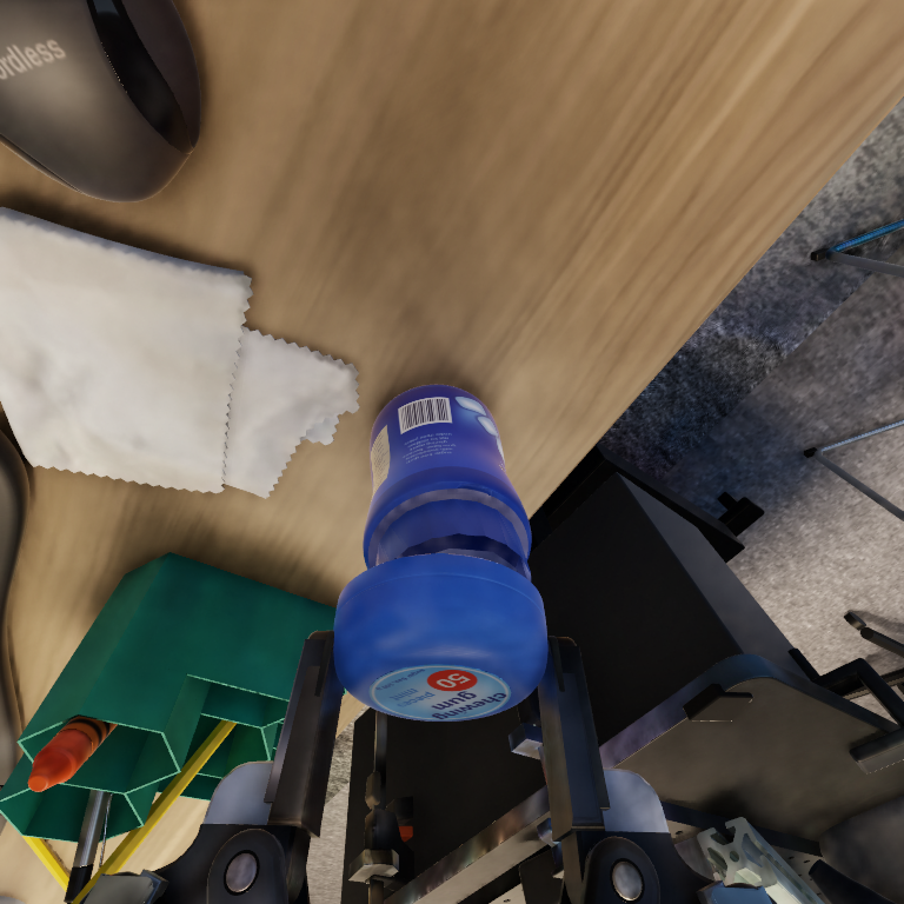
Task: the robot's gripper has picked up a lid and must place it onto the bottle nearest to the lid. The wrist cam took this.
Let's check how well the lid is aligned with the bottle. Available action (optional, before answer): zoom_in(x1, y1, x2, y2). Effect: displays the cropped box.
zoom_in(330, 390, 680, 740)
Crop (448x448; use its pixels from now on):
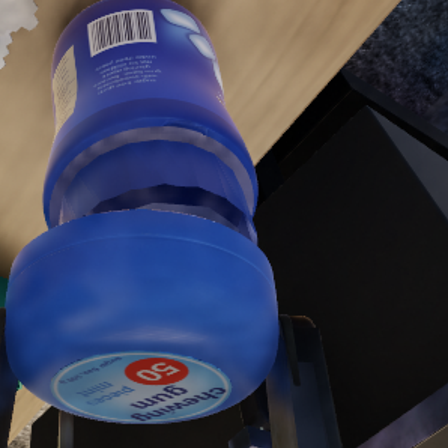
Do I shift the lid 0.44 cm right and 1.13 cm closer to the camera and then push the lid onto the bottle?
Not yet. That move goes the wrong way. Swing the lid's tail end 6° right and 12° closer to the camera, pivoting on its leading end. Move the lid 0.44 cm right and 1.13 cm farther from the camera. Then push it straight on.
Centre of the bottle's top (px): (161,270)
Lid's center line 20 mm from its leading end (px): (142,383)
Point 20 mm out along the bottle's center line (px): (171,346)
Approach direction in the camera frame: [-0.10, -0.52, 0.85]
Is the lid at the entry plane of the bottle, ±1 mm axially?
No
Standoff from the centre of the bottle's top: 1.21 cm
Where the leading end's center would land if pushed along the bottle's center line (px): (138,239)
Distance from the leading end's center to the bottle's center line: 1.21 cm
